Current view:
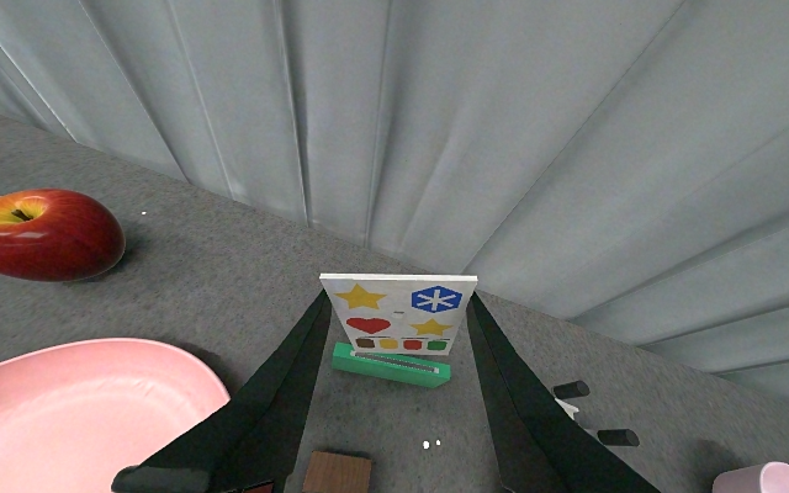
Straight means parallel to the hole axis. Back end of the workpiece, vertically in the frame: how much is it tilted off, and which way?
2°, up
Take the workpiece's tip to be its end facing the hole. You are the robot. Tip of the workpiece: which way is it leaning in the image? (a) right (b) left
a
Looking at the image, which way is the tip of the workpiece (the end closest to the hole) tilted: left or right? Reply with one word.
right
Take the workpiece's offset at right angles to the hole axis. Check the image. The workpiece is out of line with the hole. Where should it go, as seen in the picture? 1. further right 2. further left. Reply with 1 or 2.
1
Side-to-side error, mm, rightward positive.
-2.7 mm
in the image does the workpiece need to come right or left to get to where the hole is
right
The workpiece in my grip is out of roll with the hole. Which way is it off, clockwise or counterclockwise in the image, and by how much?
Counterclockwise, by 5°.
